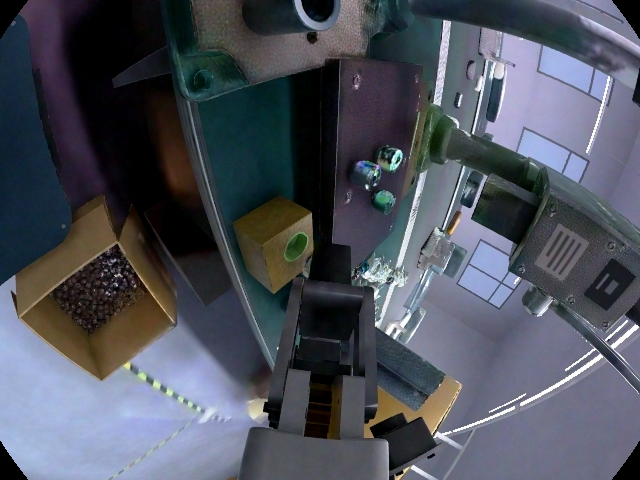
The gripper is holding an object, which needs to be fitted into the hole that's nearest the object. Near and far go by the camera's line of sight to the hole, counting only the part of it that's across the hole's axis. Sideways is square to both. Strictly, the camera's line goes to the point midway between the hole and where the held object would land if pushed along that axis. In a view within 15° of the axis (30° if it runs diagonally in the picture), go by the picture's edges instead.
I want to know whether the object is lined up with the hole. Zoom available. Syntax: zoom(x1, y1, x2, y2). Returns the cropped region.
zoom(230, 200, 330, 300)
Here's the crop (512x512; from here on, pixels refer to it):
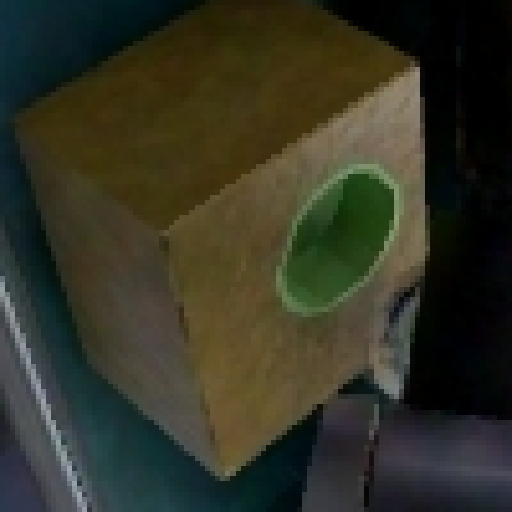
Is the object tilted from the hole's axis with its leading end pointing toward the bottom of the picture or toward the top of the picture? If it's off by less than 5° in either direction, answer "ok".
ok
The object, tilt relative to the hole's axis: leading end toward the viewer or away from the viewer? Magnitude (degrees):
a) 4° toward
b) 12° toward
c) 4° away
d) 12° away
a
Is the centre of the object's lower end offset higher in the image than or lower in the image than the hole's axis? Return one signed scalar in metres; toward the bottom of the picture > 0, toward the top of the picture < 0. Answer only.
0.004
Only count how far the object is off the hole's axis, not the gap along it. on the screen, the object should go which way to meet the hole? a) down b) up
b
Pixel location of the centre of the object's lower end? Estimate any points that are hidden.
[392, 308]
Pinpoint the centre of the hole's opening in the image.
[341, 240]
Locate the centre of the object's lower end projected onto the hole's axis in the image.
[395, 277]
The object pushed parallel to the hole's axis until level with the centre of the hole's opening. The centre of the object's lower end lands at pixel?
[339, 272]
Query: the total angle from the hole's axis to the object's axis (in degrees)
4
